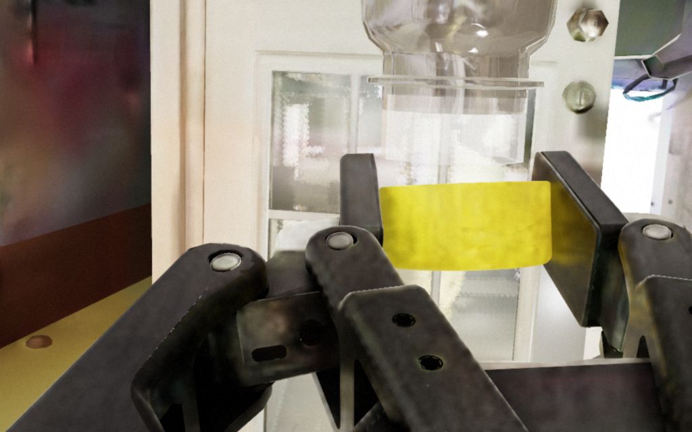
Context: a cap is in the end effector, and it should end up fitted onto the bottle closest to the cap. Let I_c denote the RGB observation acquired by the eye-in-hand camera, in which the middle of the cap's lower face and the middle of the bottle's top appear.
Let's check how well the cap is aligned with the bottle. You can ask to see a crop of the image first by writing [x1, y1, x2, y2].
[362, 50, 692, 380]
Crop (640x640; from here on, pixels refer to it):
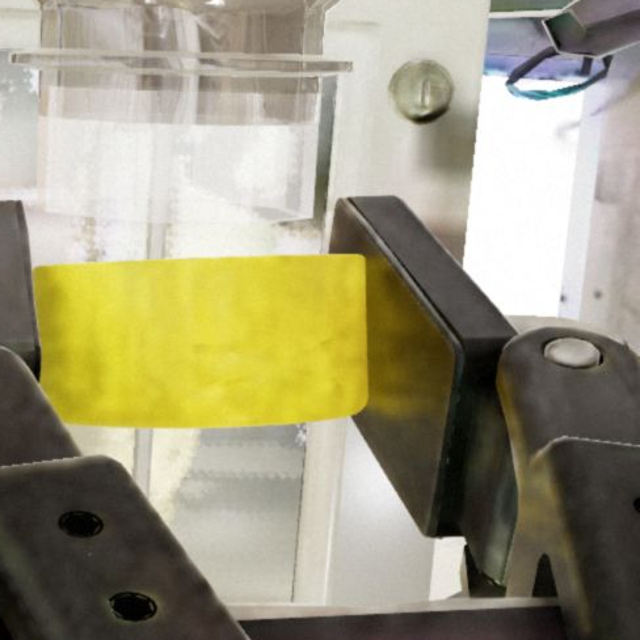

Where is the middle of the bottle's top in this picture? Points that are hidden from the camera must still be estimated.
(170, 211)

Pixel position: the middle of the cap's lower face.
(196, 261)

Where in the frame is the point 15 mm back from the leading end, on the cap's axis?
(200, 403)

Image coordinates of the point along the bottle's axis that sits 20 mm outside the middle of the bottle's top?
(158, 397)

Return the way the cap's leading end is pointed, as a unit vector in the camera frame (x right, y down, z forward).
[-0.03, -1.00, -0.02]

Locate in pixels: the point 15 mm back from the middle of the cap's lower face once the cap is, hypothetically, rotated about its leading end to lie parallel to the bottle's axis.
(187, 400)

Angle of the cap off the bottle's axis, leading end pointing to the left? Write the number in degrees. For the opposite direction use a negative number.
+5

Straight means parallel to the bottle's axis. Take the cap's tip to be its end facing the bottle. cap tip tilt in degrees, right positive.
-5

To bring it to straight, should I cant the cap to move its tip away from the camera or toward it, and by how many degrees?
Tip toward the camera, 8°
